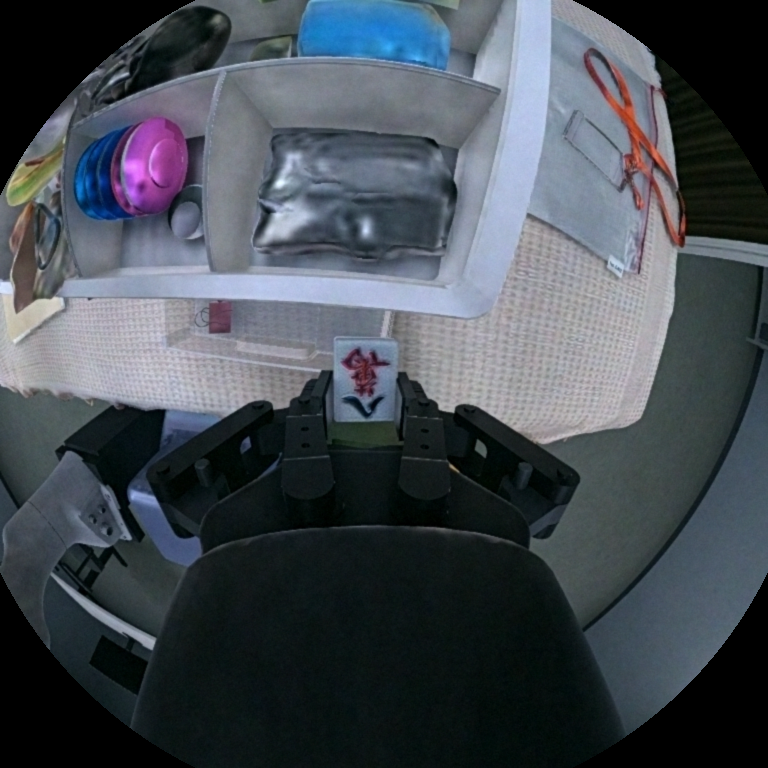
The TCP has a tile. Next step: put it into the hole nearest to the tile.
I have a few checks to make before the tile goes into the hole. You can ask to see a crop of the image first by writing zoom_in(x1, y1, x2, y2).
zoom_in(250, 310, 470, 530)
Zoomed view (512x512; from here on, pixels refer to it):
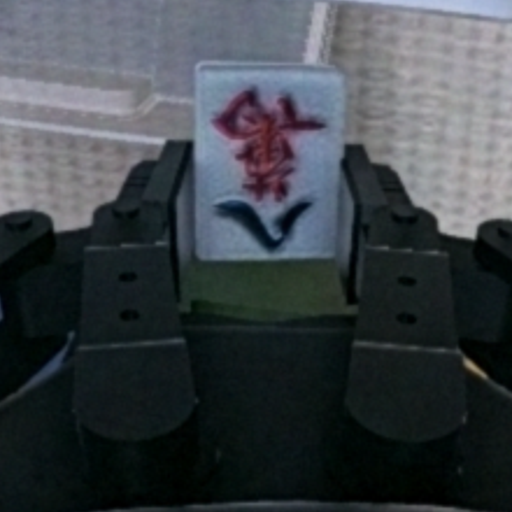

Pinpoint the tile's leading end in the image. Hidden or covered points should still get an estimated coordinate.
[263, 247]

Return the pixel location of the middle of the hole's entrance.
[250, 330]

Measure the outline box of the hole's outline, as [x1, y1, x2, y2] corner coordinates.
[179, 298, 316, 365]

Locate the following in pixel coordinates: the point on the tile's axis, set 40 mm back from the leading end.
[267, 74]

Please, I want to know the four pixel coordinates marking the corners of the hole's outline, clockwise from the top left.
[190, 298], [314, 315], [316, 365], [179, 347]

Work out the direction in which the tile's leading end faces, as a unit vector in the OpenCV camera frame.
[-0.03, 0.98, 0.19]

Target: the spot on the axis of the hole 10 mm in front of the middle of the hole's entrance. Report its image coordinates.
[255, 297]

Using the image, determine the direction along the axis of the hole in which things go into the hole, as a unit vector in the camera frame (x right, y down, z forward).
[-0.17, 0.91, 0.37]

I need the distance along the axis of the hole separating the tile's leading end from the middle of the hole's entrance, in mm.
24 mm

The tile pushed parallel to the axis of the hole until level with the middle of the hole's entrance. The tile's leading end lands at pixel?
[250, 330]

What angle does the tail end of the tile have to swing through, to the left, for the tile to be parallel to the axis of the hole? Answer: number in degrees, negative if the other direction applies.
-8

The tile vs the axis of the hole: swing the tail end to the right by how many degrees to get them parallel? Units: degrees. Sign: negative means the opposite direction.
8

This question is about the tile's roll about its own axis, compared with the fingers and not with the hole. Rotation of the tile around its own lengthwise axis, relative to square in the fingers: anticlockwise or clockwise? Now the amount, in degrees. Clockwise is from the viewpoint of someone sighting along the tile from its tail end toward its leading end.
Anticlockwise, 6°

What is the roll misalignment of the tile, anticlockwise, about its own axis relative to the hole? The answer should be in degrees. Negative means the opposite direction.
8

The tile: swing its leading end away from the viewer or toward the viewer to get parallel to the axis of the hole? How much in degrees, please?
Away, 11°

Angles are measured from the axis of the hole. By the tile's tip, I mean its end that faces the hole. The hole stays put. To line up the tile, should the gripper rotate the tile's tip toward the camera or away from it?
Rotate the tip 11° away from the camera.

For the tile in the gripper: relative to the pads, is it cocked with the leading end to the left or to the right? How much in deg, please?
0°

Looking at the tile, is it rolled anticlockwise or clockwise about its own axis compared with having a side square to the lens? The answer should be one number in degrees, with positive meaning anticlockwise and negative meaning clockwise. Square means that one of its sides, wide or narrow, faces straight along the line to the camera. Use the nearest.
7
